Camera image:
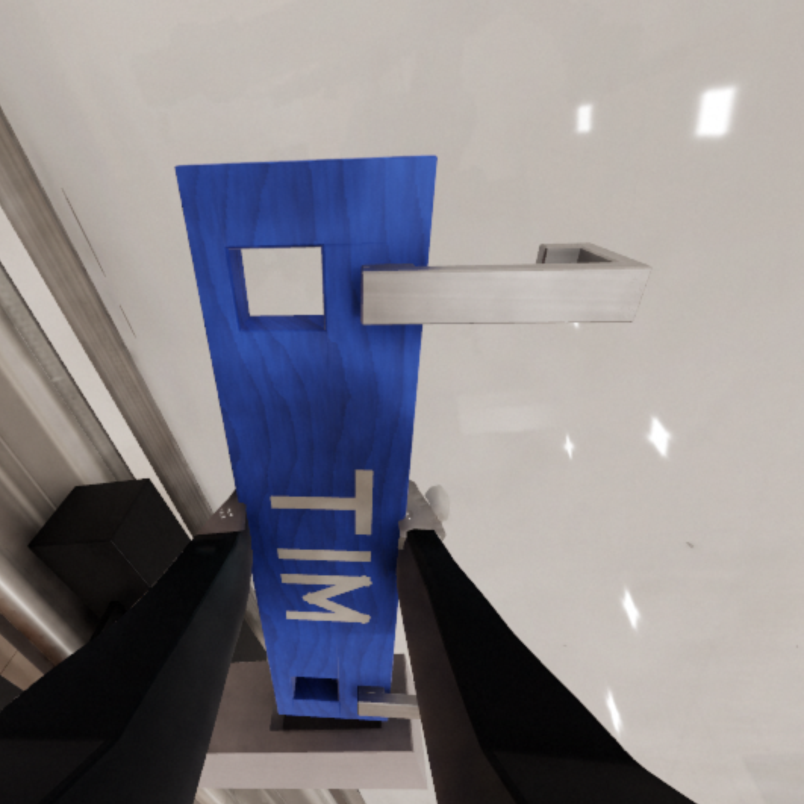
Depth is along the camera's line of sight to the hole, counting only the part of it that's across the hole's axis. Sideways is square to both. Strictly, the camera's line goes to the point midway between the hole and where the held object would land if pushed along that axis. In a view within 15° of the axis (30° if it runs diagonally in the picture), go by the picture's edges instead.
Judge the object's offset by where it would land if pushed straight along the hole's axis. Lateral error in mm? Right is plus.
3 mm

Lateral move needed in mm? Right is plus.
-3 mm

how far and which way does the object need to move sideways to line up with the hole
3 mm left

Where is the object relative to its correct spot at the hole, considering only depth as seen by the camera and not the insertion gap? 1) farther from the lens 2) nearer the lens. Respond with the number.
2

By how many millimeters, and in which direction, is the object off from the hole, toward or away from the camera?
5 mm toward the camera

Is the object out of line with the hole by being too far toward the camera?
Yes

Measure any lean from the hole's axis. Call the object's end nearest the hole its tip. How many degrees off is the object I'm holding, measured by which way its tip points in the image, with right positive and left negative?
-12°
